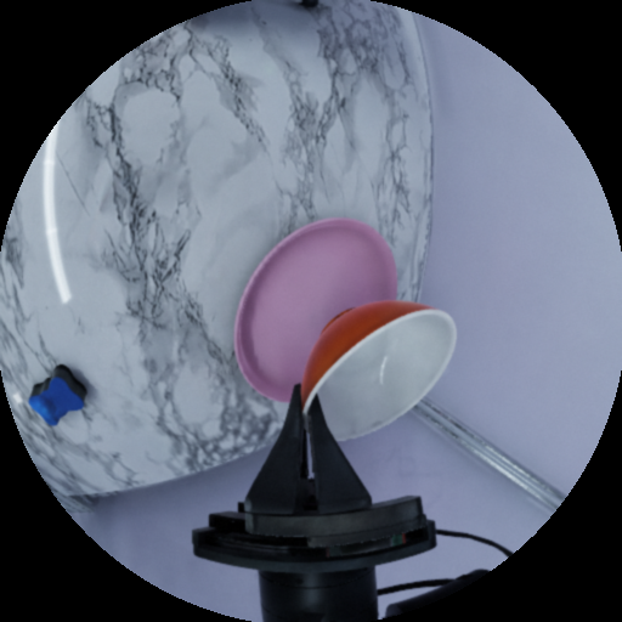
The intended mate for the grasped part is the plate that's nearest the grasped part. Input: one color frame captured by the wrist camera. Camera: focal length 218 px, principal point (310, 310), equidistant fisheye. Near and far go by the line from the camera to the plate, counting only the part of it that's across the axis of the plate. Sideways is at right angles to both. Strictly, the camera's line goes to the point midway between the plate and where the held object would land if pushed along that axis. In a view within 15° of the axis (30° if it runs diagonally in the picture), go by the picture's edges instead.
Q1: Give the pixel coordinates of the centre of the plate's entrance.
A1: (336, 323)
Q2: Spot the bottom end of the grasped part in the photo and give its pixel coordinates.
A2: (351, 339)
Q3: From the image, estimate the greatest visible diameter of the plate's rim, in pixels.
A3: 196
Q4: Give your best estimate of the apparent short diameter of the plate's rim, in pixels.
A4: 138
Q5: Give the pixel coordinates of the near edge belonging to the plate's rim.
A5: (259, 271)
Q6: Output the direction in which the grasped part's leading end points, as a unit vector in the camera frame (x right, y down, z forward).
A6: [-0.33, -0.50, 0.80]
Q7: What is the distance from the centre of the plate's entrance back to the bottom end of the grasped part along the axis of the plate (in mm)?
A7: 37.5
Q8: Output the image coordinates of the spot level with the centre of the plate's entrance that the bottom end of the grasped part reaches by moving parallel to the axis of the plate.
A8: (323, 320)
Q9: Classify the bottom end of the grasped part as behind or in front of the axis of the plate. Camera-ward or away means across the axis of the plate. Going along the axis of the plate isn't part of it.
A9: In front
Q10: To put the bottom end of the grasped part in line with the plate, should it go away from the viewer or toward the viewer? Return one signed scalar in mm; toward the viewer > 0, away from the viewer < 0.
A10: -17.7
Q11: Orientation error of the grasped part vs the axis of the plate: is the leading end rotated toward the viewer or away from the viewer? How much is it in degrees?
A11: 8 degrees away
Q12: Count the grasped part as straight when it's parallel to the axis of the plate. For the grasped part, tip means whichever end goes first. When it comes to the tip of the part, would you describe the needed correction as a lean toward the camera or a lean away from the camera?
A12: Toward
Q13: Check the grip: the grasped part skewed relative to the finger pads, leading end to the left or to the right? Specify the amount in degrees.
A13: 17 degrees left
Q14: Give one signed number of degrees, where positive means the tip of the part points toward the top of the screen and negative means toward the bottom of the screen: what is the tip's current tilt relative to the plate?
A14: 13
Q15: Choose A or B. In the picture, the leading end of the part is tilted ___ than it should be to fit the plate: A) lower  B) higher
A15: B
